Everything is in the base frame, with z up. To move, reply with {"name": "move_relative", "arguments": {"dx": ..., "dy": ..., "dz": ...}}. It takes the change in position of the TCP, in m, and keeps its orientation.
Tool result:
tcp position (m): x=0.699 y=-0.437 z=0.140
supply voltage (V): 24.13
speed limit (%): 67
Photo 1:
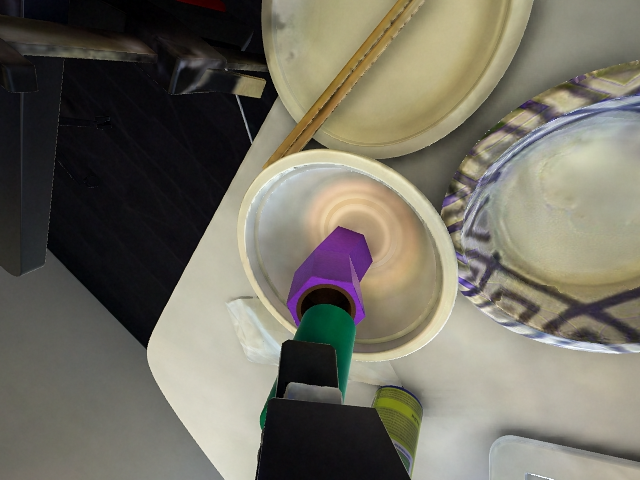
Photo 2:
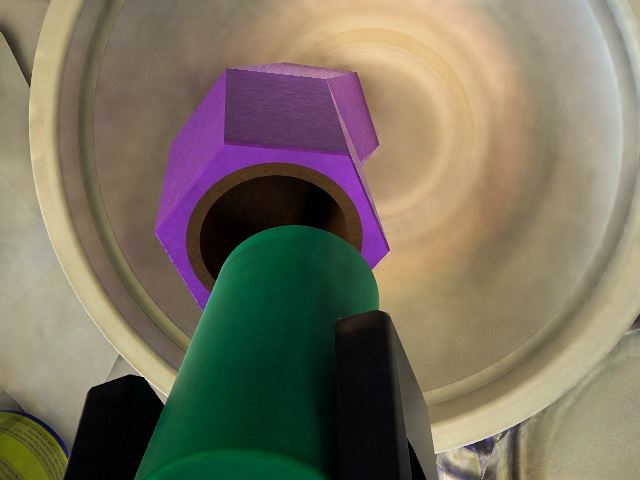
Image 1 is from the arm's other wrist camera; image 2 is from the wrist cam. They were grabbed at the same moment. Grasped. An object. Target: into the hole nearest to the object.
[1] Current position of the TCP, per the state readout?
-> x=0.699 y=-0.437 z=0.140
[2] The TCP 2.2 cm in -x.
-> {"name": "move_relative", "arguments": {"dx": -0.022, "dy": 0.000, "dz": 0.000}}
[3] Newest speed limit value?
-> 67%
